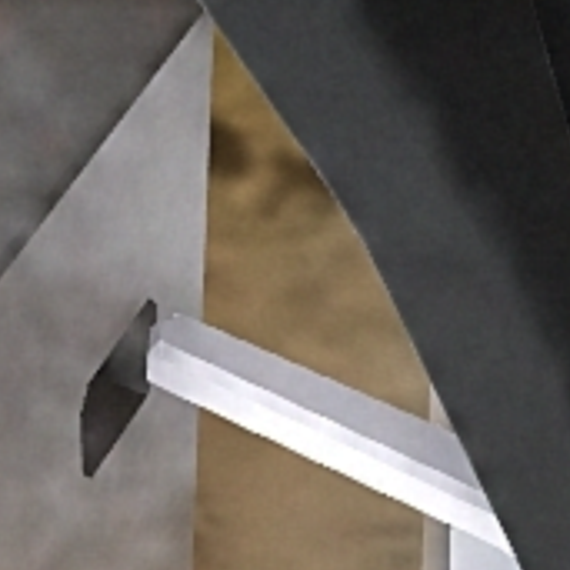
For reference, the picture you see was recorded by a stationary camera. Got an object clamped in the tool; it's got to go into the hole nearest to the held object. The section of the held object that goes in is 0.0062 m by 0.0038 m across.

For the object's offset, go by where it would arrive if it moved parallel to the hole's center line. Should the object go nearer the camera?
Yes
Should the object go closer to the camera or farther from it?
Closer
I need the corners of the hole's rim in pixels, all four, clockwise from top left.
(157, 285), (156, 384), (82, 491), (79, 395)
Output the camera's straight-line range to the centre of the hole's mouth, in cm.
14.1 cm
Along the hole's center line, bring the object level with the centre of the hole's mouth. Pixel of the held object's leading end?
(149, 340)
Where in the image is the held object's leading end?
(150, 340)
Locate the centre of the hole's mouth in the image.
(119, 389)
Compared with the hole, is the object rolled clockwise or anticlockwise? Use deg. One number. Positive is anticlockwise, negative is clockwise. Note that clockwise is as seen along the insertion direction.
-2.8
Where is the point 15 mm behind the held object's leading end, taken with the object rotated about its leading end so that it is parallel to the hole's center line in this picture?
(353, 420)
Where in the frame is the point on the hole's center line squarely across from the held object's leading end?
(120, 389)
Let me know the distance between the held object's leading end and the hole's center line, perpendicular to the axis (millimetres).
4
